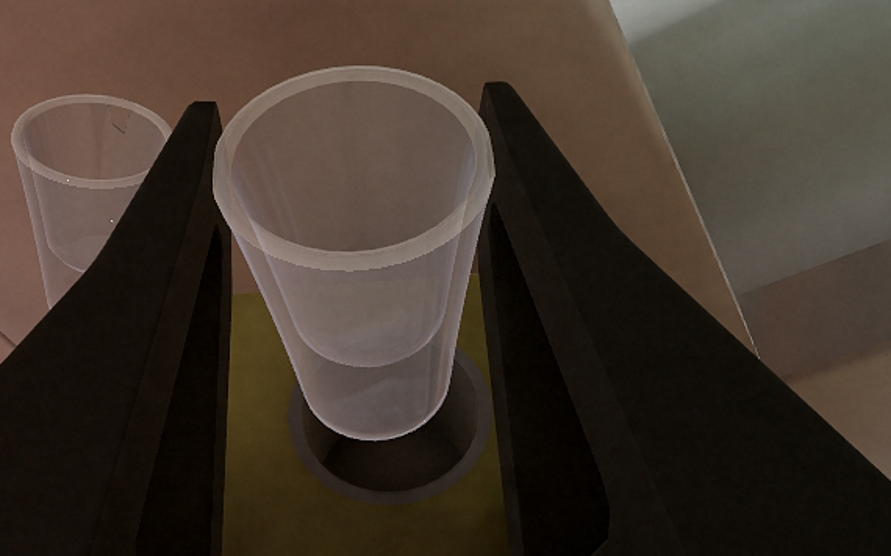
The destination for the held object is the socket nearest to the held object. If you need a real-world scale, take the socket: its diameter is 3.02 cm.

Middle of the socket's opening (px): [390, 409]
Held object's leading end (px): [376, 377]
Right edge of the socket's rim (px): [478, 403]
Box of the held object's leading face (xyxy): [303, 317, 449, 443]
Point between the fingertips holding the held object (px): [351, 124]
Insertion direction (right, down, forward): [-0.02, 0.58, 0.81]
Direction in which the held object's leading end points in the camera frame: [0.00, 0.59, 0.81]
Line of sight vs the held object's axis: 32°

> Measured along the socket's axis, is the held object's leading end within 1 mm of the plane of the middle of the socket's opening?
No
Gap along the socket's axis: 6.6 mm
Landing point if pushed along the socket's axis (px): [377, 397]

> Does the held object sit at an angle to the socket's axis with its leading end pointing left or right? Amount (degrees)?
Right, 1°

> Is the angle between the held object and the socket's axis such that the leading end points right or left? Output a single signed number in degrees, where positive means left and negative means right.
-1

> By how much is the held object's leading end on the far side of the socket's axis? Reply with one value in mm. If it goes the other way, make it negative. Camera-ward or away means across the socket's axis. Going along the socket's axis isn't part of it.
2.5

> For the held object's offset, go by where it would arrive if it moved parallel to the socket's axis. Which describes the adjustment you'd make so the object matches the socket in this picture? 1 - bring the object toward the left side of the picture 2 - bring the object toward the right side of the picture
2

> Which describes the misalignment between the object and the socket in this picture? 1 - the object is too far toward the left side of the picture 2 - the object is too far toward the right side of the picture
1
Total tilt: 1°
